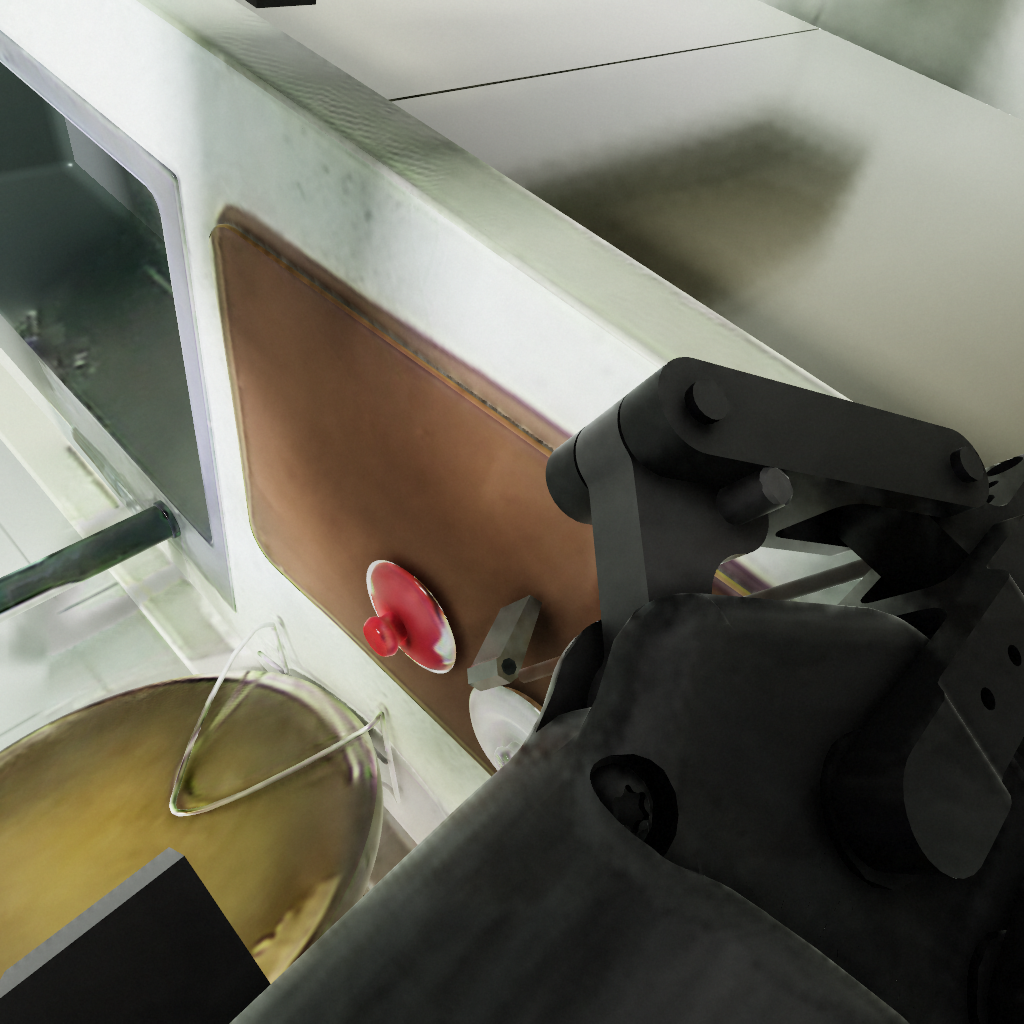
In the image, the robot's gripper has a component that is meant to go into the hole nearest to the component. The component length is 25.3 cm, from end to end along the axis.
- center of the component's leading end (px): x=522, y=676
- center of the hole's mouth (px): x=509, y=666
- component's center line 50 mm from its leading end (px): x=587, y=655
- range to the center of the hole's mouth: 34.1 cm
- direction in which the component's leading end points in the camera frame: [-0.48, 0.34, 0.81]
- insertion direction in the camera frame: [-0.48, 0.32, 0.81]
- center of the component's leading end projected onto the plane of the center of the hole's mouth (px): x=503, y=681
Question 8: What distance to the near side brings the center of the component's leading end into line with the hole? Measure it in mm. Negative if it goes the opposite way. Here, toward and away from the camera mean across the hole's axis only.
-4.9
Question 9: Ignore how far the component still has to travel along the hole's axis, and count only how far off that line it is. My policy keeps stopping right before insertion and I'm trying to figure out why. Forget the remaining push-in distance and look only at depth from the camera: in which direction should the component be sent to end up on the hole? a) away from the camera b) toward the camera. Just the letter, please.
a
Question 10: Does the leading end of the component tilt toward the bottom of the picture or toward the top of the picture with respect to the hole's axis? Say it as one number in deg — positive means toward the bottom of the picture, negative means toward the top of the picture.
1
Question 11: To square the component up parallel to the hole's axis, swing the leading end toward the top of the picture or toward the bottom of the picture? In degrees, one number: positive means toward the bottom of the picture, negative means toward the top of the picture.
-1
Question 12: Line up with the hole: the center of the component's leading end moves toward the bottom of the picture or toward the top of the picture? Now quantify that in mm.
up, 5.6 mm
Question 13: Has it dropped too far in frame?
Yes
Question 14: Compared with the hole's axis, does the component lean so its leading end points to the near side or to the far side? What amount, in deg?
0°
